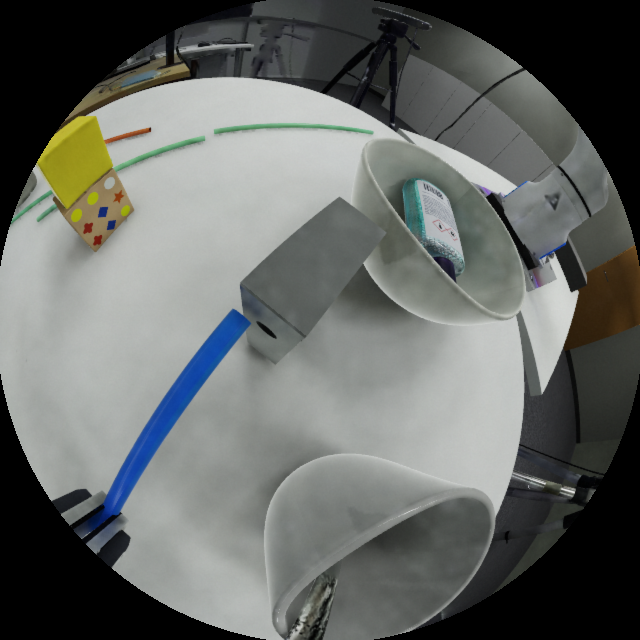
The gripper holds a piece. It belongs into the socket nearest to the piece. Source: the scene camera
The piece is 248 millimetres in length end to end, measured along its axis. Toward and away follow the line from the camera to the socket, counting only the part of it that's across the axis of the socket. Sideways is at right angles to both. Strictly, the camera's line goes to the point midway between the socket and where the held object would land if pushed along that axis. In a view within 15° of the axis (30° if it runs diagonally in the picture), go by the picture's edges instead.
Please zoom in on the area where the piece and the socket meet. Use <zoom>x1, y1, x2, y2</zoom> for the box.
<zoom>170, 230, 320, 380</zoom>
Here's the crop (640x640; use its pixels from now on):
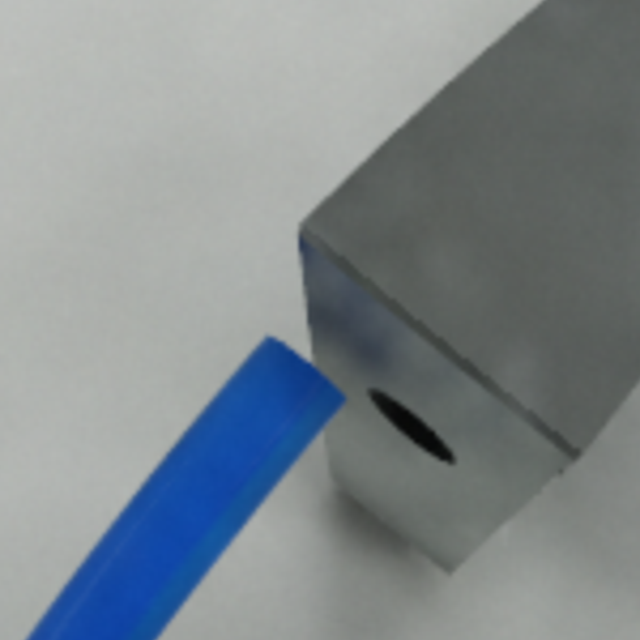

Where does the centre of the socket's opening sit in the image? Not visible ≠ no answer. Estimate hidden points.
[411, 426]

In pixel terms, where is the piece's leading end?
[307, 366]

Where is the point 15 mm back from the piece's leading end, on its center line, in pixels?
[181, 517]

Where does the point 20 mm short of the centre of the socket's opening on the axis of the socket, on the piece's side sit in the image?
[259, 611]

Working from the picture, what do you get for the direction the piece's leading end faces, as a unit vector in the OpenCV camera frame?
[0.58, -0.75, 0.31]

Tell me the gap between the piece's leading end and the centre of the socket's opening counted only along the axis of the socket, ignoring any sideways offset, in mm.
3.3

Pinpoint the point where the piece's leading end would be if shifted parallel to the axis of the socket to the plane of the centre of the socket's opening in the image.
[335, 335]

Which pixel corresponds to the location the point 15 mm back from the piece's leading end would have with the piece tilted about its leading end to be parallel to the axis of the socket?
[178, 515]

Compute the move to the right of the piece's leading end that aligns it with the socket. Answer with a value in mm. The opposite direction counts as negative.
9.5

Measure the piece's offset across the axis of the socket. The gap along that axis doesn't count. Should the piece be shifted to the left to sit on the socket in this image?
No

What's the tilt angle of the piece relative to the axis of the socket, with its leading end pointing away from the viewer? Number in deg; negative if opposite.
-4.8

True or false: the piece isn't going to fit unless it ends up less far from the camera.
False

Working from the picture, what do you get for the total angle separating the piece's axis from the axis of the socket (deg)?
4.8
